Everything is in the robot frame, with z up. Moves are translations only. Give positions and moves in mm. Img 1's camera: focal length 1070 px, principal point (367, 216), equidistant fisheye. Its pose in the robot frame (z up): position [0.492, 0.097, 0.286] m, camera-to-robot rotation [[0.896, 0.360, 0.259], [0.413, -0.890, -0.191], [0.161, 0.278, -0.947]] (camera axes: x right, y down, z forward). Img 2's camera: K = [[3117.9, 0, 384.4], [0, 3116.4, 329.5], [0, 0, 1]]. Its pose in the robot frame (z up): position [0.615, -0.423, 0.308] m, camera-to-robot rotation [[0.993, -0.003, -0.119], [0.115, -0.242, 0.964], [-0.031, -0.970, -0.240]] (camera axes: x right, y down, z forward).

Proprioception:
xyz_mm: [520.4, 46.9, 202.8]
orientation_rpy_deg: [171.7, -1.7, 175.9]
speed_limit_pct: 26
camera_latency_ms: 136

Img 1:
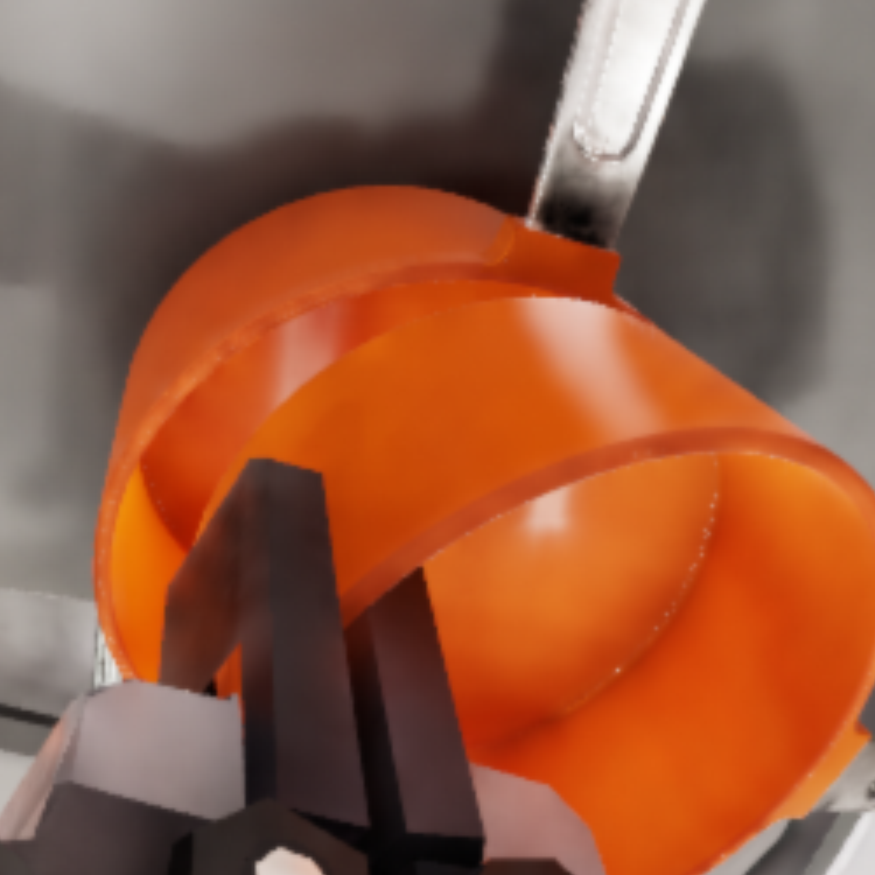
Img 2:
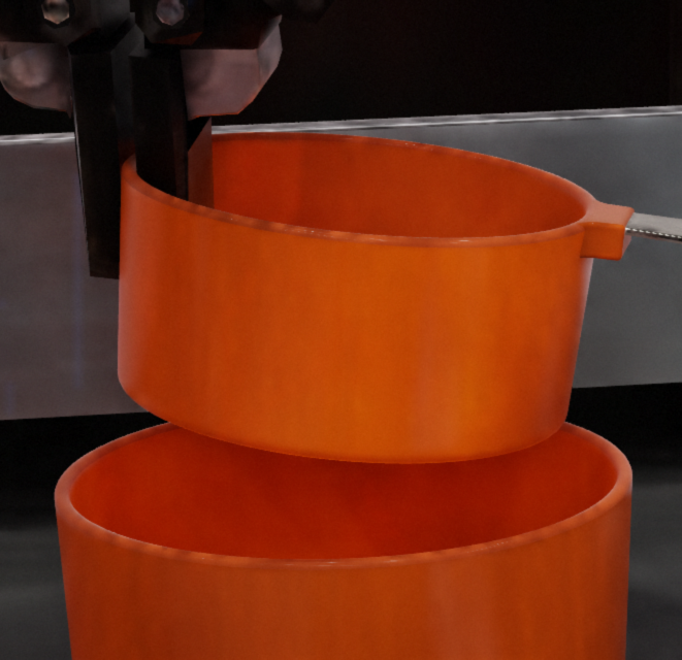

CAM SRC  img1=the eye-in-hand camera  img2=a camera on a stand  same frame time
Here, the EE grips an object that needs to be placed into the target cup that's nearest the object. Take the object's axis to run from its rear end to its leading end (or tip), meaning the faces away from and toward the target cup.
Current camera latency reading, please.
136 ms
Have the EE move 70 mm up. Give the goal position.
[520.4, 46.9, 272.8]
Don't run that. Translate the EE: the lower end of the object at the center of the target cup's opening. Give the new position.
[521.5, 37.0, 193.3]
